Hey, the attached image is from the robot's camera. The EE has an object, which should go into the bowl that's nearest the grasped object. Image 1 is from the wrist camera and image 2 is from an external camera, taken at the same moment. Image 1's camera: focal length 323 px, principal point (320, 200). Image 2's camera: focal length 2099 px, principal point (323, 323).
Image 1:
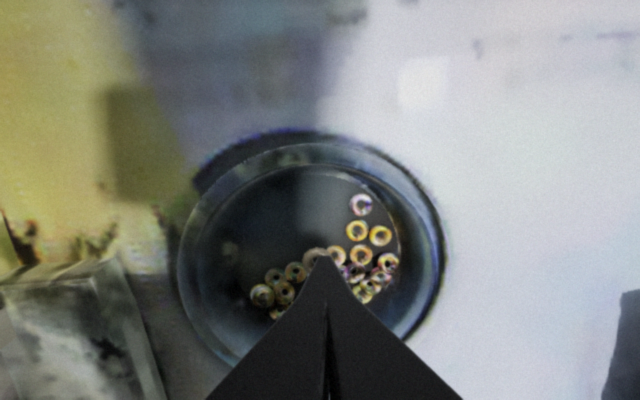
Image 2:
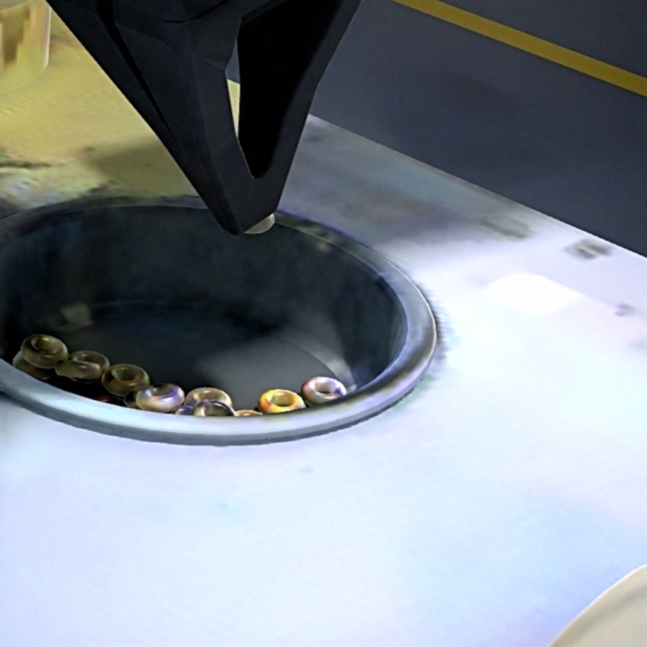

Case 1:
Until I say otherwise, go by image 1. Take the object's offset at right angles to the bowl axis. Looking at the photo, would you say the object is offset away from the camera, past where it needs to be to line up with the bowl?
No
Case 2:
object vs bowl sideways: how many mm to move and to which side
1.0 mm, left
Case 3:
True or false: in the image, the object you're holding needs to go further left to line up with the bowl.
True
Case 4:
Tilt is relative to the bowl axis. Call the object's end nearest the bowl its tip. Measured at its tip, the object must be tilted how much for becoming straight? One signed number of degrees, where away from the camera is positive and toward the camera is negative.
+2°
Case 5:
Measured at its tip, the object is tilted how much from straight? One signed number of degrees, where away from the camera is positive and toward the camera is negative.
-2°
